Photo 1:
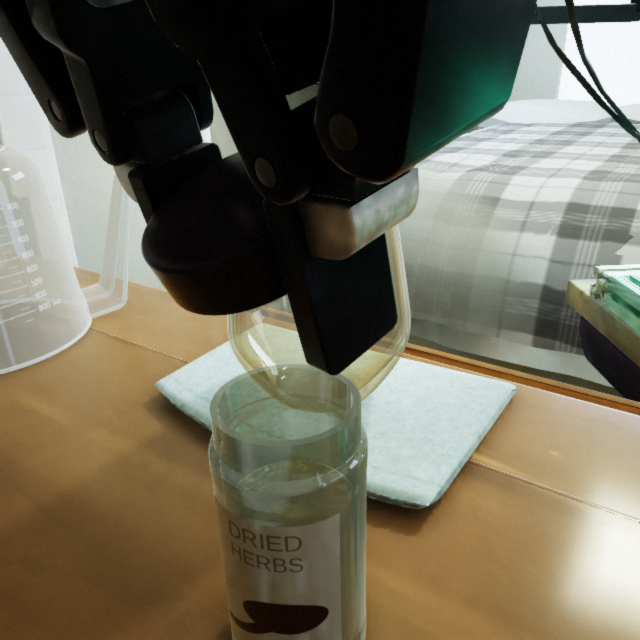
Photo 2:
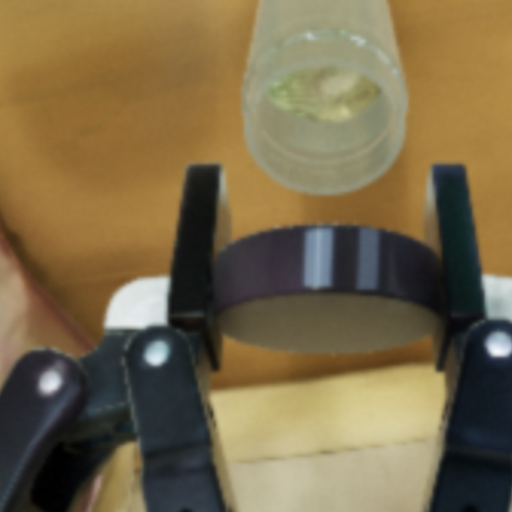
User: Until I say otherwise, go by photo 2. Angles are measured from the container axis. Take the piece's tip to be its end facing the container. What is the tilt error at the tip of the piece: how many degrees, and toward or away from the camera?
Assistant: 27° toward the camera

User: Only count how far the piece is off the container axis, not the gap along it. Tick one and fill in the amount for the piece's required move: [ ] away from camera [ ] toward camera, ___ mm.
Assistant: Toward camera, 4.9 mm
